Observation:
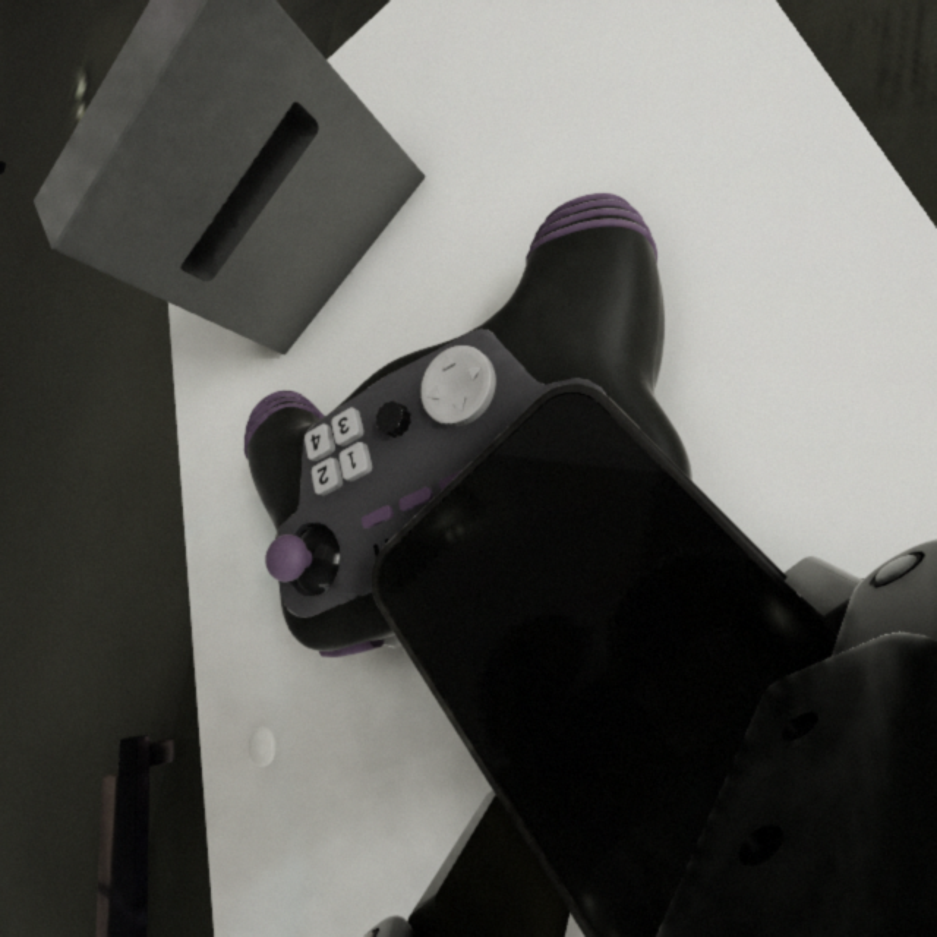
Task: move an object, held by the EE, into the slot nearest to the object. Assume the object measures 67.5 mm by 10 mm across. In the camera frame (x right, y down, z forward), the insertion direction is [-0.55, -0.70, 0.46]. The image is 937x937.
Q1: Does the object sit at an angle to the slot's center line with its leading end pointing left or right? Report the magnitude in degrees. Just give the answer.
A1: 2° left

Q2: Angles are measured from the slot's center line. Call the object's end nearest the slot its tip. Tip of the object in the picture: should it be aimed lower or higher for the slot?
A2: lower

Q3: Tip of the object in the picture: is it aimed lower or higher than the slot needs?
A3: higher

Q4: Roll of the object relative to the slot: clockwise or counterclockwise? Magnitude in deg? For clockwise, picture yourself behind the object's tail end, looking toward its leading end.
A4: 1° clockwise

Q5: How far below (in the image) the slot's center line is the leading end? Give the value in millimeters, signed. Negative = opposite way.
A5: -2.6

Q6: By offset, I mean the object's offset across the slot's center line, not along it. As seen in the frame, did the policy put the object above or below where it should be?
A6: Above

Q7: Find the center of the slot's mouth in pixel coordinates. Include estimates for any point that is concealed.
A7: (249, 198)

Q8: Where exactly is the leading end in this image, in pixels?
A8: (464, 476)

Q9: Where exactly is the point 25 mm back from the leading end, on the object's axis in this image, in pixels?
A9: (535, 565)

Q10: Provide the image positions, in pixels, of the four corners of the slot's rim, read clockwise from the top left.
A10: (295, 99), (322, 126), (209, 284), (178, 268)

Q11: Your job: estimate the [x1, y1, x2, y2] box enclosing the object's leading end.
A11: [367, 378, 566, 558]

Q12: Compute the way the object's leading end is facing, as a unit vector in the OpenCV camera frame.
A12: [-0.58, -0.73, 0.36]

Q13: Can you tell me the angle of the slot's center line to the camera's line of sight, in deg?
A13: 29

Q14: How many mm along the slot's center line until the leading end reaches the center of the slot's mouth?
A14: 139.0 mm

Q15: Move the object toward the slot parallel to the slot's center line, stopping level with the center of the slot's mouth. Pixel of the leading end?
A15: (242, 192)
